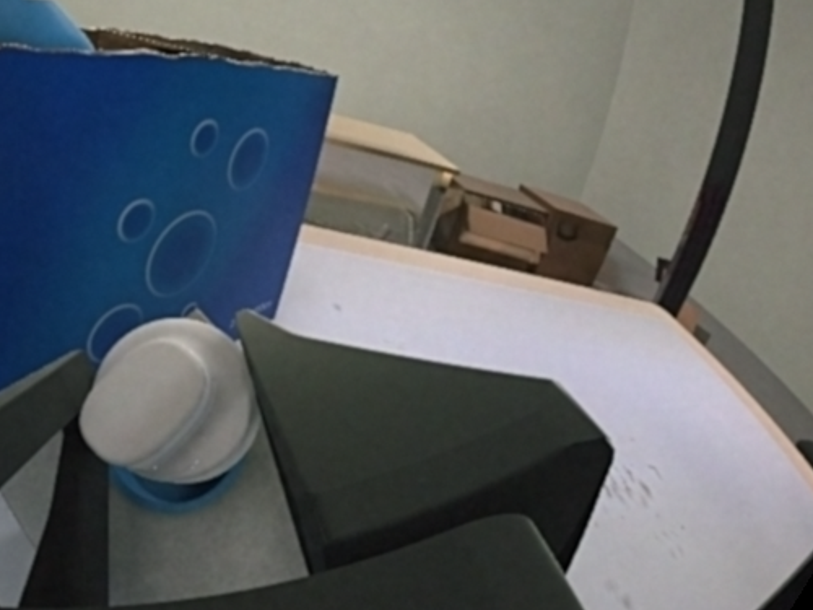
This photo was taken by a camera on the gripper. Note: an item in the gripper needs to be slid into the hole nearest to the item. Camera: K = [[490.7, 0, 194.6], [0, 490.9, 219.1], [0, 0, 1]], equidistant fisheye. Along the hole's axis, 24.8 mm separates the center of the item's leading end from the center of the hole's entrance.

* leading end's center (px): [184, 408]
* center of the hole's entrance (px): [171, 438]
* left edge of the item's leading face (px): [112, 409]
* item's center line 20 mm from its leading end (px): [161, 389]
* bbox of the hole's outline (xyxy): [108, 376, 237, 503]
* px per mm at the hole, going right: 3.6
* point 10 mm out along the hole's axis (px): [161, 433]
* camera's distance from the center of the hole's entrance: 13.6 cm
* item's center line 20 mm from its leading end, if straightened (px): [161, 386]
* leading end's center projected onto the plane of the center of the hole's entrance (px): [204, 425]
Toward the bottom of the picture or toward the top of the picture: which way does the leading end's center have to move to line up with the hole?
down
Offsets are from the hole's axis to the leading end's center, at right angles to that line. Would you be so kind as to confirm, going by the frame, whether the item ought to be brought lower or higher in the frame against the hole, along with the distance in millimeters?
Lower, 3 mm
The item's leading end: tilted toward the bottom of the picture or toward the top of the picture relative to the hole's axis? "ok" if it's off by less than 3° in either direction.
ok
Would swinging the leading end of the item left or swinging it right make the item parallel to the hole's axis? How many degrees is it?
0°
